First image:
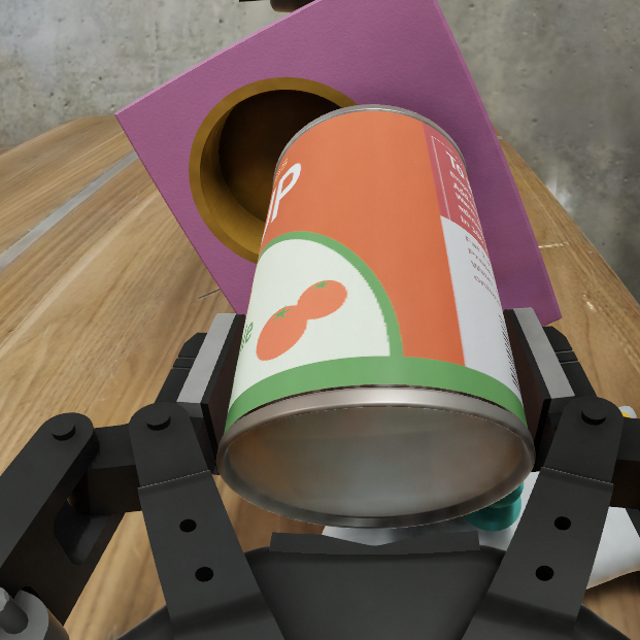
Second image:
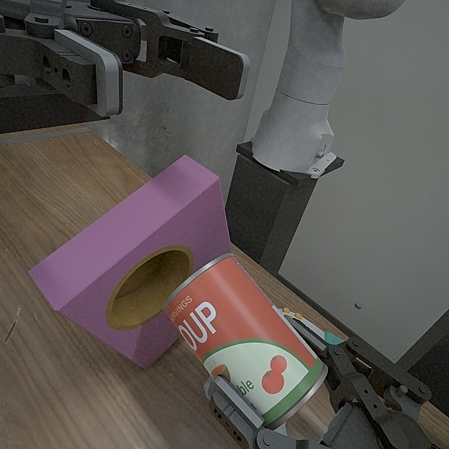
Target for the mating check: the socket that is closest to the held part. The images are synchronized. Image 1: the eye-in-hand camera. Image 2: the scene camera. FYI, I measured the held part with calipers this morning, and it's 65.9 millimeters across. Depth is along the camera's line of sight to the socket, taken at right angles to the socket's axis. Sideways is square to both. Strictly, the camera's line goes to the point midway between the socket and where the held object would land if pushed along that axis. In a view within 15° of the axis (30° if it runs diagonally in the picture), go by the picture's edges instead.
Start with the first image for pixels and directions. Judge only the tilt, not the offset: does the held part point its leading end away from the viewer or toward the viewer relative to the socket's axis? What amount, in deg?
Toward, 15.7°

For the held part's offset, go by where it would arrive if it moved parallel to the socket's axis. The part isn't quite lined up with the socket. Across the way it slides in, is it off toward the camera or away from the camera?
toward

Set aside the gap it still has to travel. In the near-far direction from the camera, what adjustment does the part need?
Move it farther from the camera.

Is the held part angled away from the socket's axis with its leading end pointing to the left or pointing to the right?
Left

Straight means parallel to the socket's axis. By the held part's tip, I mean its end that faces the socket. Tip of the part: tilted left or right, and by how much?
Left by 3.6°

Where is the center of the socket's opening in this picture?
(287, 180)

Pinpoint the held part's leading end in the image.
(371, 191)

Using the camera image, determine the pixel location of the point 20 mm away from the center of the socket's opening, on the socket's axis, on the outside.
(279, 199)

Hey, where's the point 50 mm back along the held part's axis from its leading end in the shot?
(374, 302)

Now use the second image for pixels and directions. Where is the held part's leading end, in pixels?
(198, 281)

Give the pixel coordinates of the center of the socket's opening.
(154, 288)

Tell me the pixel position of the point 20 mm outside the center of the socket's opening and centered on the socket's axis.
(171, 306)

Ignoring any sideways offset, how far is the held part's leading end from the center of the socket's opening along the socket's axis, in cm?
1.44 cm

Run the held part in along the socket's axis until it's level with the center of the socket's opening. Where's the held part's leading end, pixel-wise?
(186, 270)

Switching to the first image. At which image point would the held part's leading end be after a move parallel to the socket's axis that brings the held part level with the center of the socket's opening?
(370, 177)

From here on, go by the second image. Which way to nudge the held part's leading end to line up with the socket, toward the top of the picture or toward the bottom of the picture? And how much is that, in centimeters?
Down, 2.58 cm

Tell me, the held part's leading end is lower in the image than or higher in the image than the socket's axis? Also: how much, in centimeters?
Higher, 2.58 cm

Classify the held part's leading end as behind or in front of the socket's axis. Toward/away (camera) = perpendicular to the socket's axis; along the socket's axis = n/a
Behind
